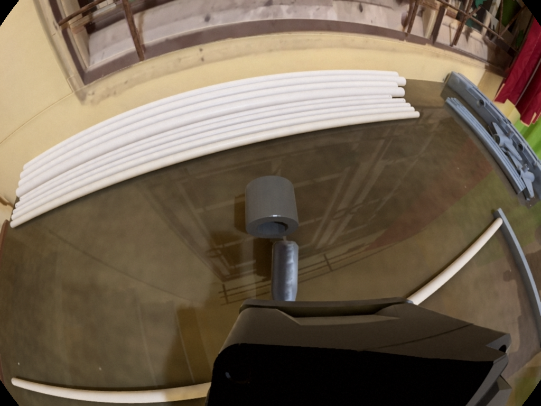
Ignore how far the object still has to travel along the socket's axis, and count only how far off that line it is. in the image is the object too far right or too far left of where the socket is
too far right
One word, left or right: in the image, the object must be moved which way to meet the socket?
left
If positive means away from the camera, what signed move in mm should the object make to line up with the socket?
-4 mm
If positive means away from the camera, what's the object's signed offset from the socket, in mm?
+4 mm
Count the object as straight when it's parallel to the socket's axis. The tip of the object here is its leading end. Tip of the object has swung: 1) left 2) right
2
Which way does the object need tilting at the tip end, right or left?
Left
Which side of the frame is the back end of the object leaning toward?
Left
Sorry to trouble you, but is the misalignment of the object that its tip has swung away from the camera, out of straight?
No
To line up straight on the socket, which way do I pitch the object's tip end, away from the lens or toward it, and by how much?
Away from the lens, 13°
